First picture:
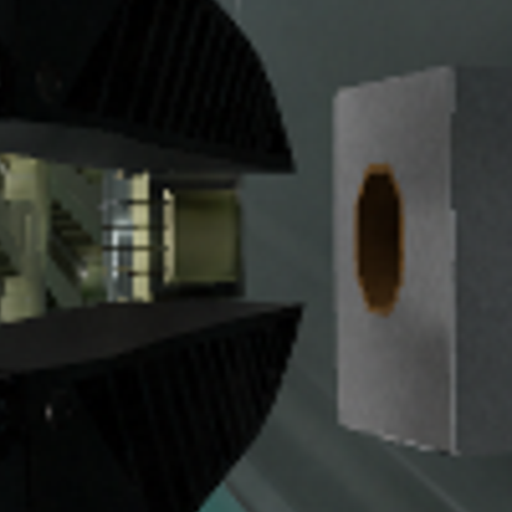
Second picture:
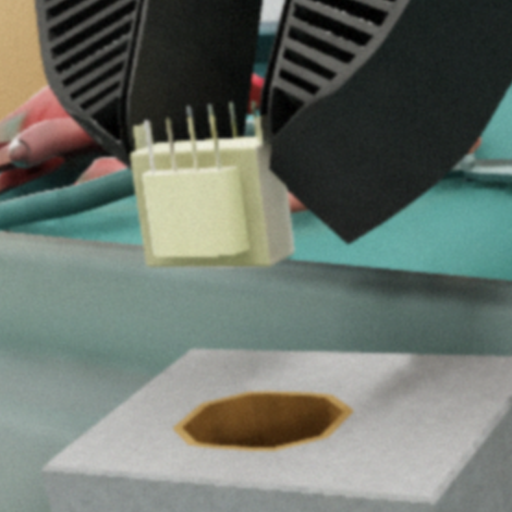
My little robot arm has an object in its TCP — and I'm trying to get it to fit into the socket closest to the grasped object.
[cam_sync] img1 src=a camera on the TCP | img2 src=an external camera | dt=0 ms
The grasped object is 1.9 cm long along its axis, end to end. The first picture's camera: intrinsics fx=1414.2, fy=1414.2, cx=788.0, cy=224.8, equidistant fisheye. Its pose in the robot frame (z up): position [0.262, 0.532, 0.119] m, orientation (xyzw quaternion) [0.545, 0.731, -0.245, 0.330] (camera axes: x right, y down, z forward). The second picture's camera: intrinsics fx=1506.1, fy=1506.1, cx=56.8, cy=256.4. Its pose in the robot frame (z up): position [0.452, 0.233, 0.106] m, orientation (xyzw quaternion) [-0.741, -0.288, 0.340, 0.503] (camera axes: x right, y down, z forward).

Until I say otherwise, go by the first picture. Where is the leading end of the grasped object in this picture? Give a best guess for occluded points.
[235, 236]

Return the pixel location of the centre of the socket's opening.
[378, 239]

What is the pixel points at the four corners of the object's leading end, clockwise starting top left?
[225, 174], [244, 172], [246, 300], [226, 298]

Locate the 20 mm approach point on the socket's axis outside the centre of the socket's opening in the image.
[250, 240]

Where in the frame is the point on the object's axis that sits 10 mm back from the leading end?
[170, 237]

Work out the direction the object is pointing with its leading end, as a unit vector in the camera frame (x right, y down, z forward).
[0.68, -0.01, 0.73]

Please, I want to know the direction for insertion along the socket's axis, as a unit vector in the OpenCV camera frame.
[0.75, 0.00, 0.66]

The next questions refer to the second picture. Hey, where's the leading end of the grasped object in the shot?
[219, 261]

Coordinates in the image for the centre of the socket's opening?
[261, 419]

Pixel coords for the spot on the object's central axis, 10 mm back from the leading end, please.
[209, 181]

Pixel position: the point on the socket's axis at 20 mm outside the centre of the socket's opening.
[232, 270]

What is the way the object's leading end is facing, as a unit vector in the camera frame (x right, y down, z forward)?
[0.15, 0.97, 0.19]

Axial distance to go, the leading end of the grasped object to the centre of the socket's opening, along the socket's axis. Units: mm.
22 mm

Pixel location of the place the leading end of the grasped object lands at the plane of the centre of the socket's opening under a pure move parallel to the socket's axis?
[251, 424]

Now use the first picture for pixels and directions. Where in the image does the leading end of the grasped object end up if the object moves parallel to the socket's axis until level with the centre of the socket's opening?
[373, 235]

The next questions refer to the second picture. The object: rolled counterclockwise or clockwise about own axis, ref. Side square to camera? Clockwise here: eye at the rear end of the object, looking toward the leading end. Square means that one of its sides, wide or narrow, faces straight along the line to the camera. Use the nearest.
clockwise

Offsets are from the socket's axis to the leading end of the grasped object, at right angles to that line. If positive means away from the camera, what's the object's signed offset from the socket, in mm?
-1 mm

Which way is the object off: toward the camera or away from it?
Toward the camera, 1 mm.

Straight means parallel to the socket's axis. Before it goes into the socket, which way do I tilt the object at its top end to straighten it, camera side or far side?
Camera side

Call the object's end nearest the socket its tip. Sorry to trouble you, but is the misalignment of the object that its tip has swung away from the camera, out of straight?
No

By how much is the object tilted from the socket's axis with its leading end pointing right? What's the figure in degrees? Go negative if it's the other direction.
-3

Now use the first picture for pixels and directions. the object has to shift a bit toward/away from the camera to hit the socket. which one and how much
toward, 2 mm

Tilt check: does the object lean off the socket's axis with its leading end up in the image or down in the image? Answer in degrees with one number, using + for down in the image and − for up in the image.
0
